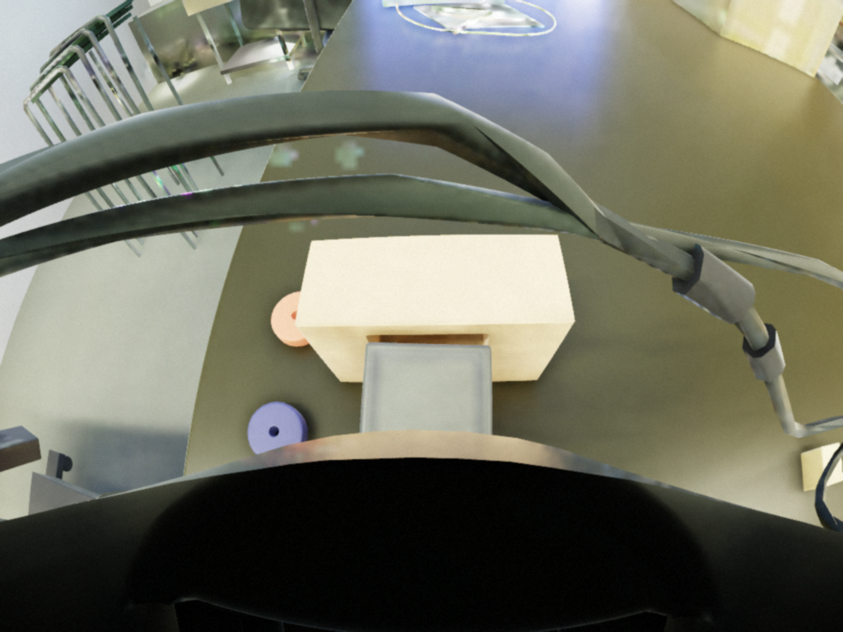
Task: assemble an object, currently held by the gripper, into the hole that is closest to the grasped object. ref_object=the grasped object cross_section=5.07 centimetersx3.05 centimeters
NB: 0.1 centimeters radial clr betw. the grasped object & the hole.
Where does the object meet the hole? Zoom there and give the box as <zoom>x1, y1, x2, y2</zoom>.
<zoom>300, 270, 530, 500</zoom>
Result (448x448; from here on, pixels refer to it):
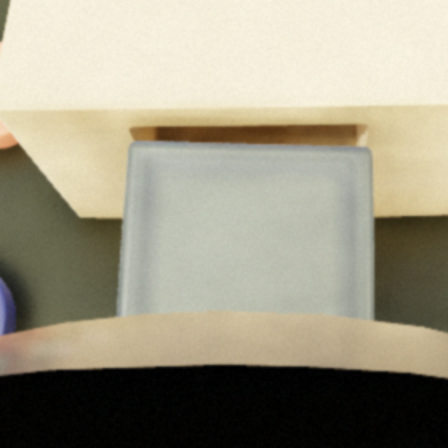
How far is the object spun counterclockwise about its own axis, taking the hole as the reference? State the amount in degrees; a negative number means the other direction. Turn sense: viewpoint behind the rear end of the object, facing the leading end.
-3
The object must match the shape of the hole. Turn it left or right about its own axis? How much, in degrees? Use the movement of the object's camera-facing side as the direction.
left, 3 degrees
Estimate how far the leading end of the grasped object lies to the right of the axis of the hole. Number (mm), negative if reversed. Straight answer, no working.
0
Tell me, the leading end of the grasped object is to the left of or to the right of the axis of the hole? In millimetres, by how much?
0 mm
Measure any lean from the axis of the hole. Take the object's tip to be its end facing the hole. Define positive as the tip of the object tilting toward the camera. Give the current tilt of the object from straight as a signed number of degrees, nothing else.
6
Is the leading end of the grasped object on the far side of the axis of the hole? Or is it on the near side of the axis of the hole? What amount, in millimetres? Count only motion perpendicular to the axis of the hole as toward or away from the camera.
near side, 7 mm
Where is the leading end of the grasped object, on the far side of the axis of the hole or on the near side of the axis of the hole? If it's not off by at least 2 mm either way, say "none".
near side
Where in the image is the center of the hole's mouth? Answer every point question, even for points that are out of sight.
(251, 154)
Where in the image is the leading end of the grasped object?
(250, 161)
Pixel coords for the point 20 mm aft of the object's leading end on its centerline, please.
(247, 250)
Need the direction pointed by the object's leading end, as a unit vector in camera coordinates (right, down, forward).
[0.03, -0.93, 0.36]
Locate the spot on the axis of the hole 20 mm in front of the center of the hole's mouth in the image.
(250, 236)
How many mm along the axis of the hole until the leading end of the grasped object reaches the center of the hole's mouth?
5 mm
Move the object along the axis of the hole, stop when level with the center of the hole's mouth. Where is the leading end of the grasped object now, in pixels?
(250, 142)
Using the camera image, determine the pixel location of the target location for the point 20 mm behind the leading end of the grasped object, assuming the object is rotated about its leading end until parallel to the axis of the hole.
(249, 248)
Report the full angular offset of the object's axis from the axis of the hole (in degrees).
6 degrees
